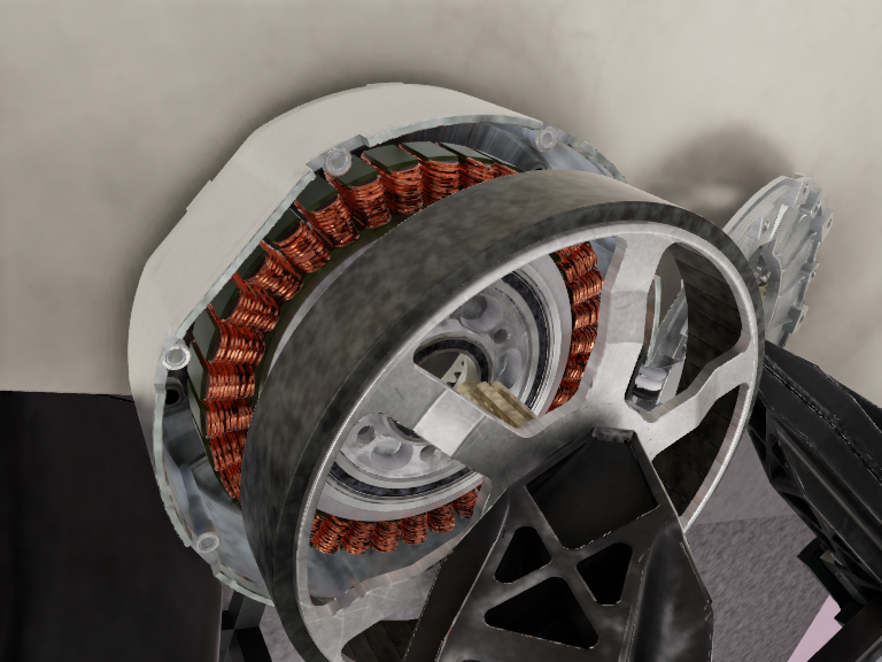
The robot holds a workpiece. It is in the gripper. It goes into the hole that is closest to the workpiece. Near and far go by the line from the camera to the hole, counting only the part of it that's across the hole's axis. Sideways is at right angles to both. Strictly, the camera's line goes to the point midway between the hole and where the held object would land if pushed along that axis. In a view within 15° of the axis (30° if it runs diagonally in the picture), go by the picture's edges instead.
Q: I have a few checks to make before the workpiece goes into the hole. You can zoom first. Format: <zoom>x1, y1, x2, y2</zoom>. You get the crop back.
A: <zoom>350, 280, 600, 530</zoom>
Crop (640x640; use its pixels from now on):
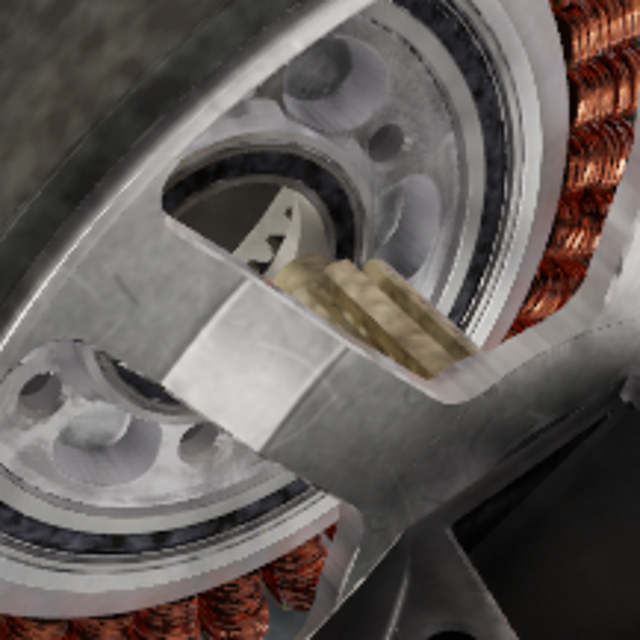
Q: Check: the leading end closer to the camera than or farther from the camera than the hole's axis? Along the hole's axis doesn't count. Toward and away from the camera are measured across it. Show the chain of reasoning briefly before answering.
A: Leading end at (302, 291), hole at (233, 282)
Gap along the axis ≈ 2.0 mm
Pushed straight in, it lands at (287, 276)
Its miss has a component of 34.4 px farther from the camera
Scale that way ≈ 10.52 px/mm
Offset = 34.4 / 10.52 = 3.3 mm
=> farther
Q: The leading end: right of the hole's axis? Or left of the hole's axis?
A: right
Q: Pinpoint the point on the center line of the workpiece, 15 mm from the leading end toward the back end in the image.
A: (427, 414)
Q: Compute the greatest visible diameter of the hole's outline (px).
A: 221
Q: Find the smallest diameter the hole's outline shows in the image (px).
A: 160
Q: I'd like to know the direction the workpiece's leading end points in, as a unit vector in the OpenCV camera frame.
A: [-0.49, -0.44, 0.75]
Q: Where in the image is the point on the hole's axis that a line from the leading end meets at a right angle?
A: (247, 297)
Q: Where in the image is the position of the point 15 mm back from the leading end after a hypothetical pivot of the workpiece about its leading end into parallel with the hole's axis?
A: (425, 413)
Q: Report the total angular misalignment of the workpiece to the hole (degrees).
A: 1
